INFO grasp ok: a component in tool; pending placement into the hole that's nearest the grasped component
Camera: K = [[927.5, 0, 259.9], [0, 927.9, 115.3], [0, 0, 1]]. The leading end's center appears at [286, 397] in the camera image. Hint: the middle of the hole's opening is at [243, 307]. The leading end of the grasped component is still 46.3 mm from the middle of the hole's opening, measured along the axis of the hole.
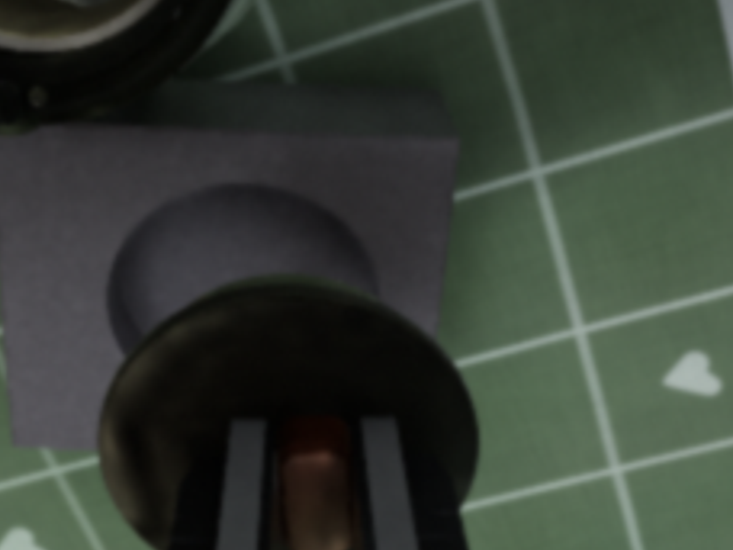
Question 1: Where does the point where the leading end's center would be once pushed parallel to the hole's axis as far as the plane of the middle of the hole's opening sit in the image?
[287, 258]

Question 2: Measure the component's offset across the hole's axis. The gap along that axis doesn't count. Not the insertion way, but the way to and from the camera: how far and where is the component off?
13 mm too close to the camera

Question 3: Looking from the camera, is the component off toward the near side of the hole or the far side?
Near side

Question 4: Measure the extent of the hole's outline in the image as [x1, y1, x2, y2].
[106, 183, 379, 418]

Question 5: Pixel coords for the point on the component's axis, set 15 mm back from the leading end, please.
[287, 461]

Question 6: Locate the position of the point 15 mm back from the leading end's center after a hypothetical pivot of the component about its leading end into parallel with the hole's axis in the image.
[286, 459]

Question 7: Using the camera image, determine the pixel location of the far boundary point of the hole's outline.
[238, 418]

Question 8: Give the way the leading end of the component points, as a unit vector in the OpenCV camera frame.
[0.02, -0.38, 0.92]

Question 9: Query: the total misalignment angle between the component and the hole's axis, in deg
1
